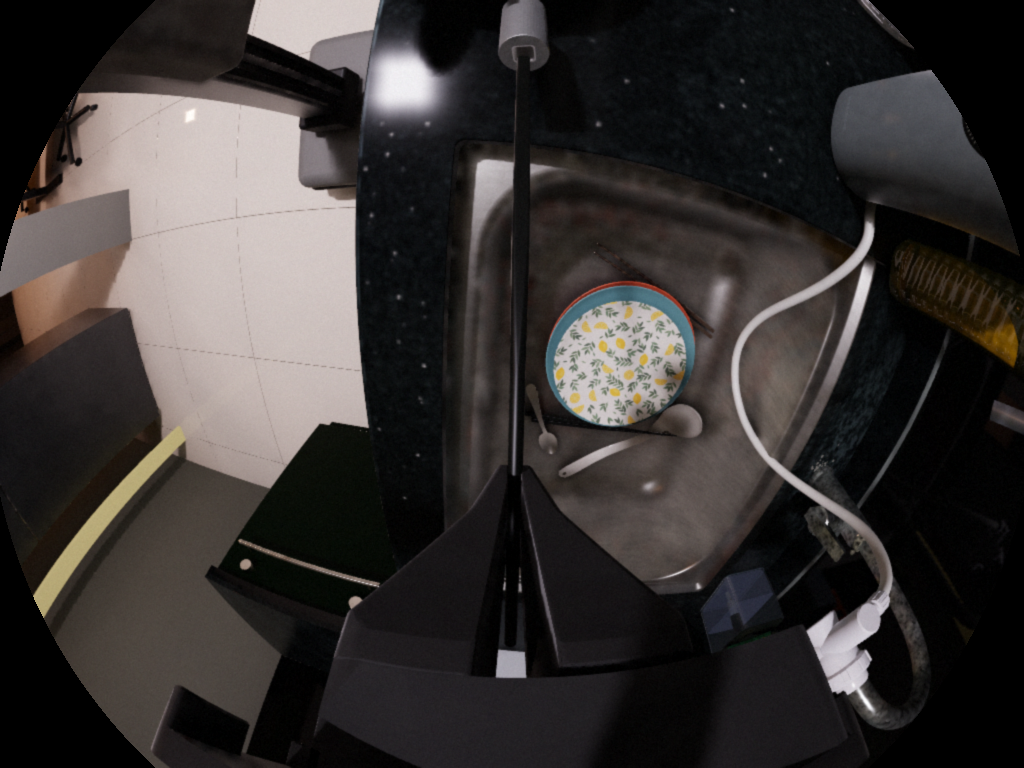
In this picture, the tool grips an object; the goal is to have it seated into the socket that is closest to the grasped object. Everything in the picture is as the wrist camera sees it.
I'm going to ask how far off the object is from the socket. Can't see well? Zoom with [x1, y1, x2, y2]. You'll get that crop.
[470, 10, 570, 110]
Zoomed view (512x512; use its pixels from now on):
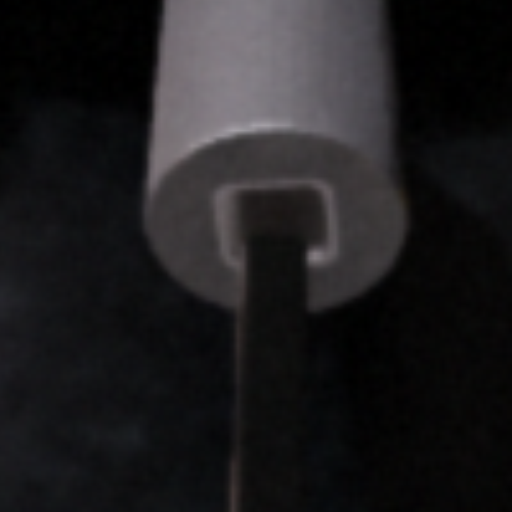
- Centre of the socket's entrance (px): [276, 225]
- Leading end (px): [273, 254]
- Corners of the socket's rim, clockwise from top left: [219, 190], [324, 184], [331, 259], [230, 264]
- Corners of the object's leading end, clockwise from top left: [245, 227], [308, 234], [300, 279], [238, 273]
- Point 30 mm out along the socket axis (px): [275, 394]
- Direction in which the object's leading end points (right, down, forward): [0.02, -1.00, 0.09]
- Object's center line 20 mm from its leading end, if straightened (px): [272, 372]
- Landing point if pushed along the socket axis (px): [273, 194]
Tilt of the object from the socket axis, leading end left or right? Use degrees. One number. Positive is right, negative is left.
0
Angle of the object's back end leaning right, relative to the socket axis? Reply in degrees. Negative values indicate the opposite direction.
0
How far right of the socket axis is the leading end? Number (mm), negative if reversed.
-0.3
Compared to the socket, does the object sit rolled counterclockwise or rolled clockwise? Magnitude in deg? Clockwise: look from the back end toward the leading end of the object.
Can't tell exactly from this view: somewhere between 24 degrees clockwise and 4 degrees counterclockwise. I'd look again from closer, or from another side.
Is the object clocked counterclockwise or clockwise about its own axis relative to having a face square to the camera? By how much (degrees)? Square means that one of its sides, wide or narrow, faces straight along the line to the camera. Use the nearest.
Unclear from this view: probably between 29 degrees clockwise and 1 degree clockwise. I'd look again from closer, or from another side.
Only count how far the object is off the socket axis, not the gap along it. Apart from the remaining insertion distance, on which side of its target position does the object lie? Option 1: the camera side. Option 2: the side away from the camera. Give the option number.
1
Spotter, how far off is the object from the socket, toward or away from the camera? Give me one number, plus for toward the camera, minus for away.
+4.0 mm
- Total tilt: 1 degree
